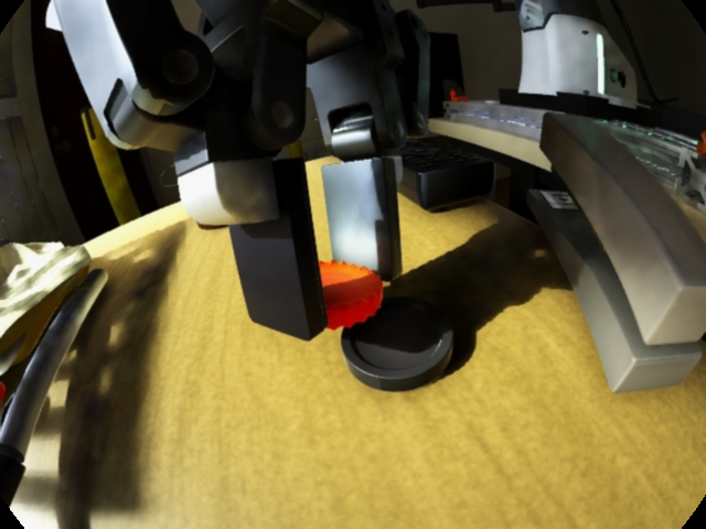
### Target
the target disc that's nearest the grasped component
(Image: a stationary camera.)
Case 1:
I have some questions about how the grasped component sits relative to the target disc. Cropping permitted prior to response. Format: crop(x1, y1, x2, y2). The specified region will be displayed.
crop(120, 90, 530, 500)
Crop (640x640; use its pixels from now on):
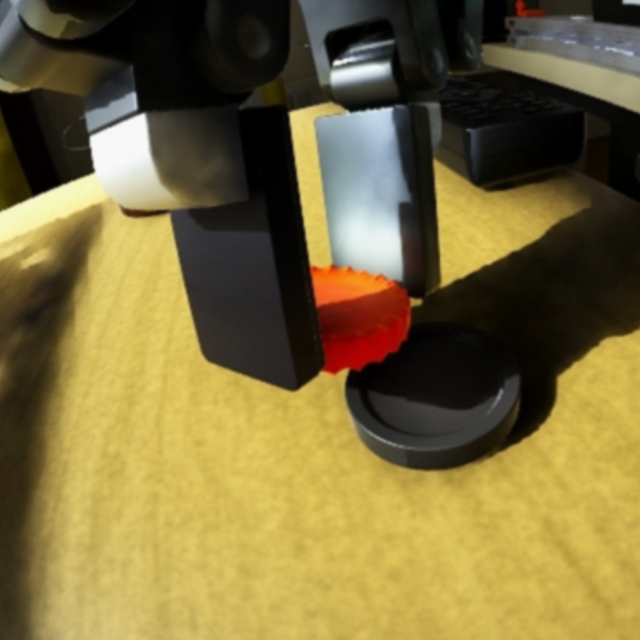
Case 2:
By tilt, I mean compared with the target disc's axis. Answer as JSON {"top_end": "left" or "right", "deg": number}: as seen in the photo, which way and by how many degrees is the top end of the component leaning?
{"top_end": "right", "deg": 10.0}
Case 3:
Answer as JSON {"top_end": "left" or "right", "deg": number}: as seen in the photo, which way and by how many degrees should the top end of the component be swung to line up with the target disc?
{"top_end": "left", "deg": 10.0}
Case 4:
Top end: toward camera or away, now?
away
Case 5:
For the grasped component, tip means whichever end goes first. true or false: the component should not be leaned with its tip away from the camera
false
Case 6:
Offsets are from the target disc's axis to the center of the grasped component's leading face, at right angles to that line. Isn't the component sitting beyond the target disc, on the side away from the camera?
Yes
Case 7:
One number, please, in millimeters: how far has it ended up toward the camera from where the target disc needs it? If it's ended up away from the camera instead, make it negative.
-10 mm
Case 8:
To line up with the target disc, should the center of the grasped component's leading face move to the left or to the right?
right
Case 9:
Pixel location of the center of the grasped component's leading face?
[321, 327]
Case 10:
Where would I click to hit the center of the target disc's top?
[432, 376]
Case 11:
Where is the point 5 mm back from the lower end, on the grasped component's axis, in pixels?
[320, 303]
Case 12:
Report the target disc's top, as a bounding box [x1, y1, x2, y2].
[344, 320, 521, 449]
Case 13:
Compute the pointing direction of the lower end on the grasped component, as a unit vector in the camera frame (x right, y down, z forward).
[0.01, 0.93, 0.38]
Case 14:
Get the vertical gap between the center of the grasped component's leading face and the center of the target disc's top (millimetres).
8 mm
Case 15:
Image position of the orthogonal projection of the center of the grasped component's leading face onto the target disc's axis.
[428, 342]
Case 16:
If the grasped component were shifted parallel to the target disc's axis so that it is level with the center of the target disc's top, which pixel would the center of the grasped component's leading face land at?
[331, 360]
